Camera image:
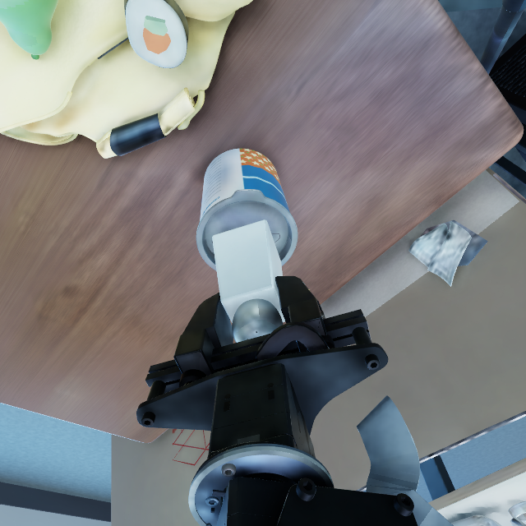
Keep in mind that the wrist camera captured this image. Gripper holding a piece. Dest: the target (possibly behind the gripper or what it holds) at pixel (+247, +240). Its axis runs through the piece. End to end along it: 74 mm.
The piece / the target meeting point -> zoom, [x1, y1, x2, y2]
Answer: [120, 130, 370, 380]
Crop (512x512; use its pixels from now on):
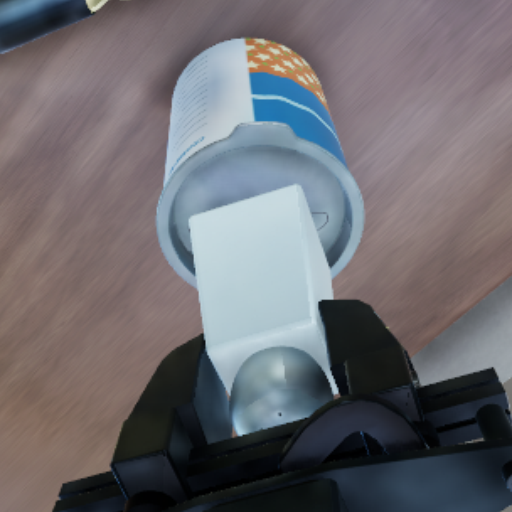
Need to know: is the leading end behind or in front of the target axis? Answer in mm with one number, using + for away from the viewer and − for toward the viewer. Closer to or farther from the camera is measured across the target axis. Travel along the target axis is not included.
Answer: -0.6
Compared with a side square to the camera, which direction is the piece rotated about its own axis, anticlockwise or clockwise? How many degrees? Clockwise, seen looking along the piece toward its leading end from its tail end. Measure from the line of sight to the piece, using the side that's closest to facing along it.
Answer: 12° anticlockwise
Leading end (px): (262, 244)
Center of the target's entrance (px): (261, 227)
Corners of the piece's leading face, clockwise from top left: (187, 215), (299, 180), (330, 272), (228, 302)
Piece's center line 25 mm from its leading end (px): (268, 297)
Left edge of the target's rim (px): (169, 235)
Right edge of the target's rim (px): (352, 219)
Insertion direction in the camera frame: [-0.08, -0.62, 0.78]
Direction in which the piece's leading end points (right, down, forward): [-0.10, -0.62, 0.78]
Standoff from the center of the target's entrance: 10.3 mm
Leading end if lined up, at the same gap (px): (263, 246)
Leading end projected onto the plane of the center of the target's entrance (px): (260, 225)
